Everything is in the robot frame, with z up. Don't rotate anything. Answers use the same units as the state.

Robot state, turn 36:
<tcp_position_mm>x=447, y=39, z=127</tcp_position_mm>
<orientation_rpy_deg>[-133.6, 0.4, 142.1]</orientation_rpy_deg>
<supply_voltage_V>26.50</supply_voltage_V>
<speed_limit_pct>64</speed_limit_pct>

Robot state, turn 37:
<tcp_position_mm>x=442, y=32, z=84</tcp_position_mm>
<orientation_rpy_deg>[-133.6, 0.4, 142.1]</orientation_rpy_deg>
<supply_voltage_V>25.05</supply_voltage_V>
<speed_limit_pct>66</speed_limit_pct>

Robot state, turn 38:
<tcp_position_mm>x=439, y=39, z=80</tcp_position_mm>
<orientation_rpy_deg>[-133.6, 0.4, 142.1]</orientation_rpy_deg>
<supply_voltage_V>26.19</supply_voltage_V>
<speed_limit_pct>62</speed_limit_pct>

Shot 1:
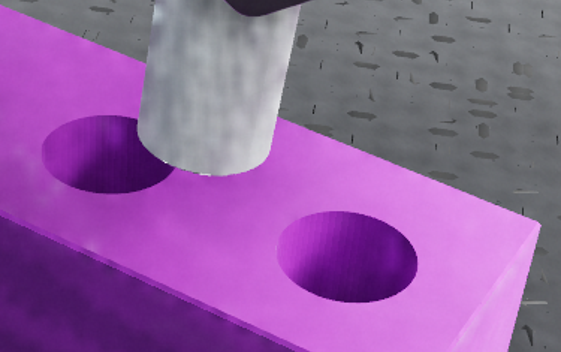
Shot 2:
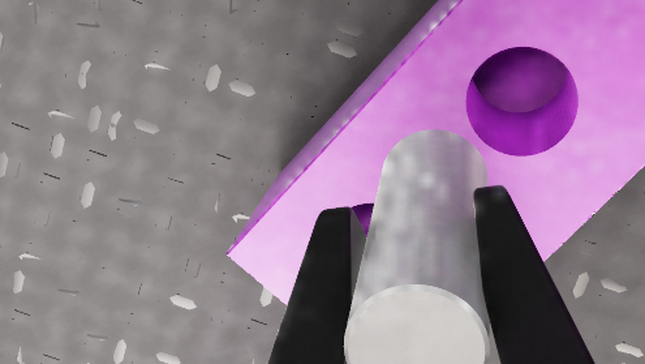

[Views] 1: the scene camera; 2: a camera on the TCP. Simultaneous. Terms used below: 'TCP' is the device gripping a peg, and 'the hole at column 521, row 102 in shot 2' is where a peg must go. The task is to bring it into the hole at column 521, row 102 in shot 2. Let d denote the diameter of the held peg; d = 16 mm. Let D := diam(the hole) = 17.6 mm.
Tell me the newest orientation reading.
[-133.6, 0.4, 142.1]
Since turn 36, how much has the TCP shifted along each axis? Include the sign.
x=-8, y=0, z=-47
